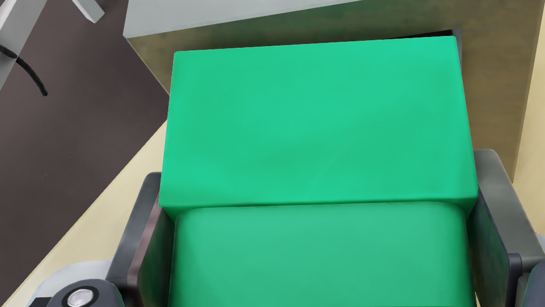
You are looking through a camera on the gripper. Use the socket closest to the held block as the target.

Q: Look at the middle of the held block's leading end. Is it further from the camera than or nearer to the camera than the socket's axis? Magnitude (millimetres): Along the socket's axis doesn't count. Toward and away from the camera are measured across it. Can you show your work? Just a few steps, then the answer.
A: Leading end at (314, 82), socket at (335, 85)
Gap along the axis ≈ 6.8 mm
Pushed straight in, it lands at (314, 59)
Its miss has a component of 26.4 px nearer to the camera
Scale that way ≈ 2.25 px/mm
Offset = 26.4 / 2.25 = 11.7 mm
=> Nearer, 11.7 mm
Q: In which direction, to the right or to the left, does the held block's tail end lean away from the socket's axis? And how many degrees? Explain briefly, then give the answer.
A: Leading end at (314, 82)
50 mm back along its center line: (319, 284)
If it were straight, that would be at (315, 283)
The difference has a component of 3.0 px to the right
At about 4.84 px/mm, that's 3.0 / 4.84 = 0.6 mm
Its tail end leans asin(0.6 / 50) = 1° that way, so its leading end points to the left
=> Right, 1°
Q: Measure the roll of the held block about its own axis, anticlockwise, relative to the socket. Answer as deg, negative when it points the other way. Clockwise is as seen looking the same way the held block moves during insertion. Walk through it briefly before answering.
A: Across its leading end, its midline runs from (189, 88) to (446, 75)
Matched to the socket, that would run from (195, 98) to (447, 63)
So it's rolled about 9° clockwise
=> -9
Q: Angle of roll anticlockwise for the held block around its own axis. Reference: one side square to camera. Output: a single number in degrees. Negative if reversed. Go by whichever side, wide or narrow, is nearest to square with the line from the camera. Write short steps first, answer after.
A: Across its leading end, its midline runs from (189, 88) to (446, 75)
Square to the camera, that would run from (188, 85) to (445, 78)
So it's rolled about 2° anticlockwise
=> 2
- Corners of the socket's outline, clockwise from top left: (198, 66), (461, 27), (461, 103), (239, 128)
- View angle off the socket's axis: 56°
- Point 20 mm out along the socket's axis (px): (336, 151)
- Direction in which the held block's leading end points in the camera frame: [0.01, -0.89, 0.45]
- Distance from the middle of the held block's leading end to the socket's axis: 12.8 mm
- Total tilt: 1°
